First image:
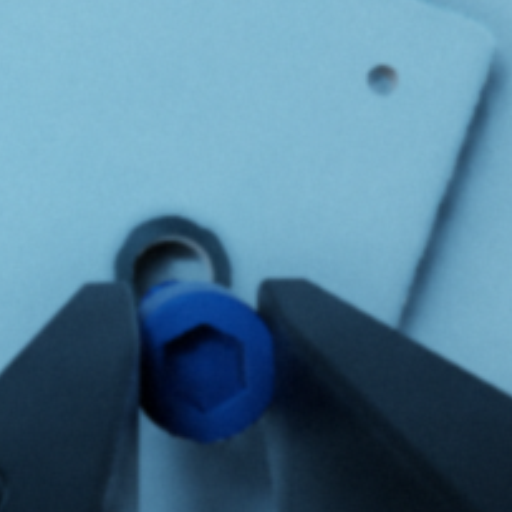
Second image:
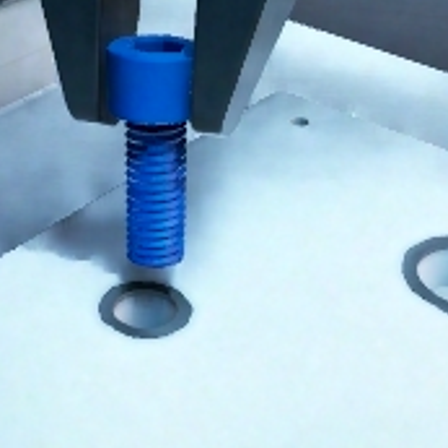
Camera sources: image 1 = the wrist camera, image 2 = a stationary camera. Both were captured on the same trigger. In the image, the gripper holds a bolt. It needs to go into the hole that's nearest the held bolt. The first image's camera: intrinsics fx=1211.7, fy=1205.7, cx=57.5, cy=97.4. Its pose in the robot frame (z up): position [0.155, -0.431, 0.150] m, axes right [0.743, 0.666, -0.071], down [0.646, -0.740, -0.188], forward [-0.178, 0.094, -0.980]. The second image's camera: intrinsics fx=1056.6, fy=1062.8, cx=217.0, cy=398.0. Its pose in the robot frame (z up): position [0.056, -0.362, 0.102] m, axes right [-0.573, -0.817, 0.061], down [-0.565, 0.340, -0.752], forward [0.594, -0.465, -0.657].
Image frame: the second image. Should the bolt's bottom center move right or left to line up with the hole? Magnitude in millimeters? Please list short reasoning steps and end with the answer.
Bottom at (155, 257), hole at (145, 308)
Gap along the axis ≈ 5.3 mm
Pushed straight in, it lands at (154, 289)
Its miss has a component of 8.6 px right
Scale that way ≈ 7.3 px/mm
Offset = 8.6 / 7.3 = 1.2 mm
So: 1.2 mm left
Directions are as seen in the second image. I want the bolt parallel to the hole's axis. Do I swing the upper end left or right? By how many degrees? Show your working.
Bottom at (155, 257)
20 mm back along its center line: (156, 110)
If it were straight, that would be at (159, 120)
The difference has a component of 3.0 px left
At about 8.05 px/mm, that's 3.0 / 8.05 = 0.4 mm
Its upper end leans asin(0.4 / 20) = 1° that way, so its bottom points right
So: 1° right
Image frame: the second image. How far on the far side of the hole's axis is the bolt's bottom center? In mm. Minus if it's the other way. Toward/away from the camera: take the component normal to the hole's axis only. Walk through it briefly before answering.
Bottom at (155, 257), hole at (145, 308)
Gap along the axis ≈ 5.3 mm
Pushed straight in, it lands at (154, 289)
Its miss has a component of 19.4 px farther from the camera
Scale that way ≈ 4.31 px/mm
Offset = 19.4 / 4.31 = 4.5 mm
So: +4.5
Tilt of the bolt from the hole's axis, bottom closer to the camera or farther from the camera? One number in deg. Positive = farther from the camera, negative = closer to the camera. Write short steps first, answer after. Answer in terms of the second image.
If it were straight, the bolt would be seen about 56° from end-on
It's seen about 66° from end-on
Its upper end leans 66 - 56 = 10° farther from the camera, so its bottom points closer to the camera
So: -10
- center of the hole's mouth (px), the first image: (172, 274)
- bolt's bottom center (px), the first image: (174, 317)
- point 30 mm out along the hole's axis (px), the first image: (180, 259)
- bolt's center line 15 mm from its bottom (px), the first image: (189, 341)
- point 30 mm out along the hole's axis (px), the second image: (149, 100)
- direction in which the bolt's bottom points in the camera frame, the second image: [-0.04, 0.85, 0.53]
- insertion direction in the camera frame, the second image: [-0.06, 0.75, 0.66]
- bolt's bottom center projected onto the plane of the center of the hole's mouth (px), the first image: (173, 318)
